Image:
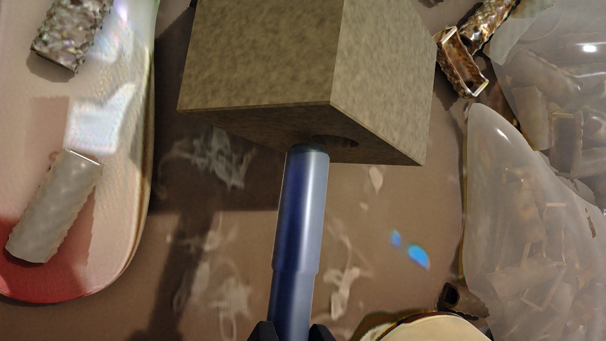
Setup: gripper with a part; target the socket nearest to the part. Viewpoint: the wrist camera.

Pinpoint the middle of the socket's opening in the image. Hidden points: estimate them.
(334, 141)
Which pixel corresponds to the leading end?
(308, 147)
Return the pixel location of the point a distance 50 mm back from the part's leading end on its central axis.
(287, 330)
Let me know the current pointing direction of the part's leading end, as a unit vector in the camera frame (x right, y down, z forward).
[0.12, -0.96, 0.23]
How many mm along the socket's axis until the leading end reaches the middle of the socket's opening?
3 mm
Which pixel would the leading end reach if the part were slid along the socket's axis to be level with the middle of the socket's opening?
(310, 137)
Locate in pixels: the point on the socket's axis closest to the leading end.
(332, 151)
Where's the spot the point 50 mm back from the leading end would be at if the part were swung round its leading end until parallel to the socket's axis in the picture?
(282, 325)
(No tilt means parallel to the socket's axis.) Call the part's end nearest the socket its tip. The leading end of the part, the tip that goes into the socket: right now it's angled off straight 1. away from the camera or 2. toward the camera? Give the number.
1
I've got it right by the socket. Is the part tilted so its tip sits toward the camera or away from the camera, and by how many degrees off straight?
Tip away from the camera, 6°
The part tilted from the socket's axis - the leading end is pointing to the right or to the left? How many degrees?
Left, 2°
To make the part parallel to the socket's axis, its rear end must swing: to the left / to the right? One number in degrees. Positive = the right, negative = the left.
-2
